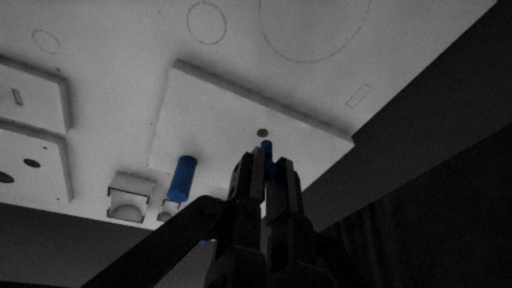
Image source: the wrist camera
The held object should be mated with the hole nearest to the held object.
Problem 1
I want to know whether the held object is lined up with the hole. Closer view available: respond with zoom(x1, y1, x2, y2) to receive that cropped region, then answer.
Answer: zoom(220, 80, 320, 180)
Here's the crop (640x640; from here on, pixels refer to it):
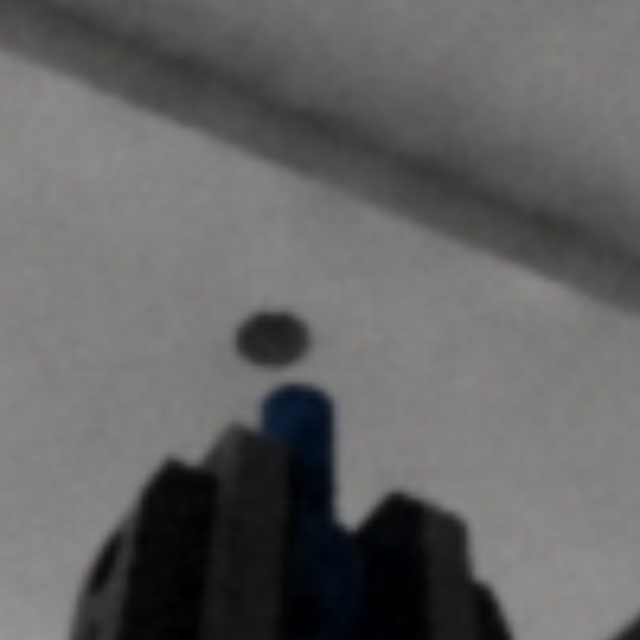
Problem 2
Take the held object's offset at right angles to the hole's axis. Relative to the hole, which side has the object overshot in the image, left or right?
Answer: Right
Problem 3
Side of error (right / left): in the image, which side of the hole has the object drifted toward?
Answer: Right
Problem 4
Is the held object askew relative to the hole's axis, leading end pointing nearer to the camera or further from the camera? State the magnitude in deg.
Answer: Can't tell exactly from this view: somewhere between 28.0 degrees nearer and 6.0 degrees further. A closer look or another angle would help.
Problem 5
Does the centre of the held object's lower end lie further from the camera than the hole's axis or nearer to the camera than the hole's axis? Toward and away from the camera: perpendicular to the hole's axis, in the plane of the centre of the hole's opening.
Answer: Nearer
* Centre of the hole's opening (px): (273, 341)
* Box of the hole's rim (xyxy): [236, 312, 310, 368]
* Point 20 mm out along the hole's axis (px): (279, 460)
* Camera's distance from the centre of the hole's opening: 16.9 cm
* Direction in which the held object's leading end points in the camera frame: [0.04, -0.70, 0.71]
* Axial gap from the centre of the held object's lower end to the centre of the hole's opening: 18.1 mm
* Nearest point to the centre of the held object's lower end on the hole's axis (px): (278, 448)
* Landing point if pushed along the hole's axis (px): (291, 301)
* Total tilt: 2.9 degrees
